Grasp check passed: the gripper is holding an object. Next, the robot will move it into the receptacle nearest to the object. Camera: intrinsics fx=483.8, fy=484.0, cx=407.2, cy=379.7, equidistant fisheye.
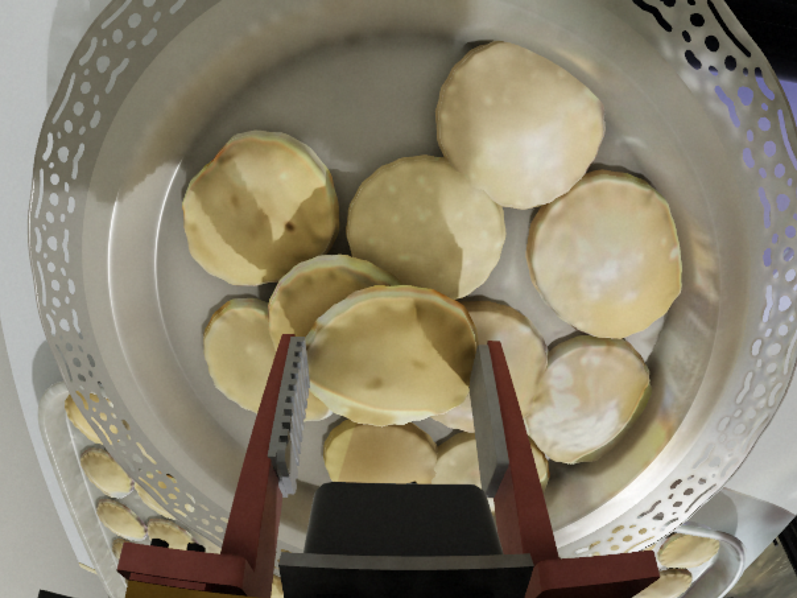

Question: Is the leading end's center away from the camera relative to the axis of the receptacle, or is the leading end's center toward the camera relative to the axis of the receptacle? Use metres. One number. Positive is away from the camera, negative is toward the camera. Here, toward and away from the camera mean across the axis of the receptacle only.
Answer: 0.001

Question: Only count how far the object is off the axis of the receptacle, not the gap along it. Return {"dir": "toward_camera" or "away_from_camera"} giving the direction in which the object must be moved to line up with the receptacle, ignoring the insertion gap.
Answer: {"dir": "toward_camera"}

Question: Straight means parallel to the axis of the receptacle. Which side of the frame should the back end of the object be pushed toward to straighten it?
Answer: Left

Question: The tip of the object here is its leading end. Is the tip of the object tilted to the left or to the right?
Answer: The tip is tilted to the left.

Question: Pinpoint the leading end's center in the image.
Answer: [388, 361]

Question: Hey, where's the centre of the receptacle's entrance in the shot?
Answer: [390, 346]

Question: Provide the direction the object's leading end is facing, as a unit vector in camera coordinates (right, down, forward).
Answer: [-0.04, -0.56, 0.83]

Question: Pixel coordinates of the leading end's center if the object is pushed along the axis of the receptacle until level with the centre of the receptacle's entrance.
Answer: [391, 350]

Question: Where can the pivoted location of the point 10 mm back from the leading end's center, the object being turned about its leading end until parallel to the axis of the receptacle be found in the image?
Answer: [384, 379]

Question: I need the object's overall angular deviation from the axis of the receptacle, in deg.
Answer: 8°
